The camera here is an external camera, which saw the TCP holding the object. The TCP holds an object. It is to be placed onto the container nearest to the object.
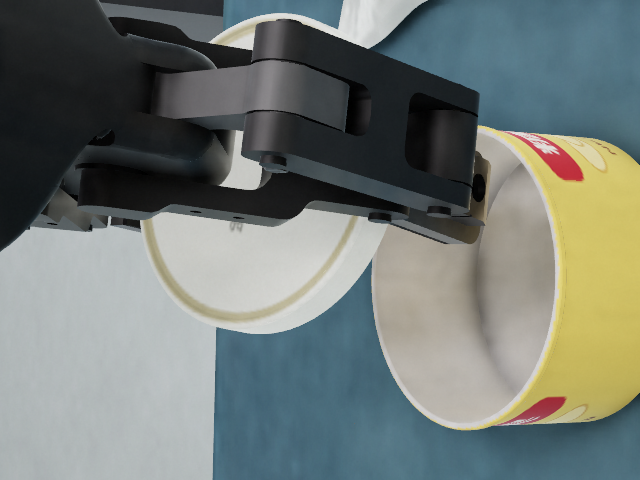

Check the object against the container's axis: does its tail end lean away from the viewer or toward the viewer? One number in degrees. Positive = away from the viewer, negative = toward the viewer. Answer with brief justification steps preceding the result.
Leading end at (275, 176)
10 mm back along its center line: (247, 168)
If it were straight, that would be at (239, 174)
The difference has a component of 5.8 px toward the viewer
At about 2.19 px/mm, that's 5.8 / 2.19 = 2.6 mm
Its tail end leans asin(2.6 / 10) = 15° that way, so its leading end points away from the viewer
=> -15

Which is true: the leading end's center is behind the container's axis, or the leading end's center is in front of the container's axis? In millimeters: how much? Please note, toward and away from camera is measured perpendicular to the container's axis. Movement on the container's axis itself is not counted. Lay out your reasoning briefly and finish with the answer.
Leading end at (275, 176), container at (458, 277)
Gap along the axis ≈ 34.5 mm
Pushed straight on, it lands at (393, 183)
Its miss has a component of 68.1 px away from the viewer
Scale that way ≈ 2.49 px/mm
Offset = 68.1 / 2.49 = 27.3 mm
=> behind, 27.3 mm

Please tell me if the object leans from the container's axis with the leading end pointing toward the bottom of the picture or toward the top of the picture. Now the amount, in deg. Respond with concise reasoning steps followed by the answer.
Leading end at (275, 176)
10 mm back along its center line: (247, 168)
If it were straight, that would be at (239, 174)
The difference has a component of 6.7 px toward the top of the picture
At about 4.28 px/mm, that's 6.7 / 4.28 = 1.6 mm
Its tail end leans asin(1.6 / 10) = 9° that way, so its leading end points toward the bottom of the picture
=> down, 9 degrees
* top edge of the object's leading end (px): (298, 22)
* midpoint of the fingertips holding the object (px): (355, 208)
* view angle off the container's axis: 52 degrees
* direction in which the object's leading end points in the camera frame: [0.64, 0.17, 0.75]
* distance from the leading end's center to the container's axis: 35.1 mm
